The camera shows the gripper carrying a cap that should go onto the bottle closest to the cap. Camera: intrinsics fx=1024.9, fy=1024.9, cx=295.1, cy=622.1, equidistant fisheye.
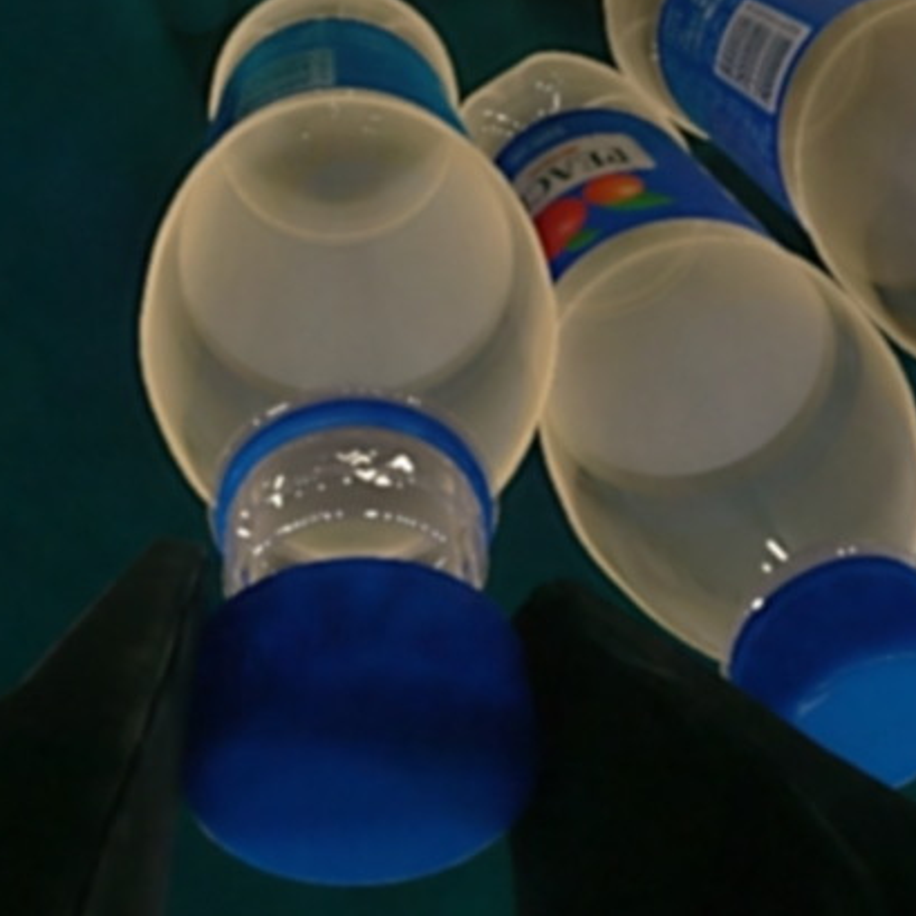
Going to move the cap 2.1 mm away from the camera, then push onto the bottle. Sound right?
Yes. It's already straight, so go ahead.
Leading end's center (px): (355, 683)
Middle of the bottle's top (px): (357, 607)
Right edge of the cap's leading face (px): (523, 676)
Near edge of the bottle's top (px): (353, 507)
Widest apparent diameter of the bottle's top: 248 px
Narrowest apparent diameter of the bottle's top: 183 px
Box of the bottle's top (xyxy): [232, 507, 479, 691]
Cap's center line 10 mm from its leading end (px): (359, 772)
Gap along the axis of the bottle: 12.4 mm
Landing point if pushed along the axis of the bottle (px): (352, 591)
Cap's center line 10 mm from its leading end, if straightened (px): (357, 771)
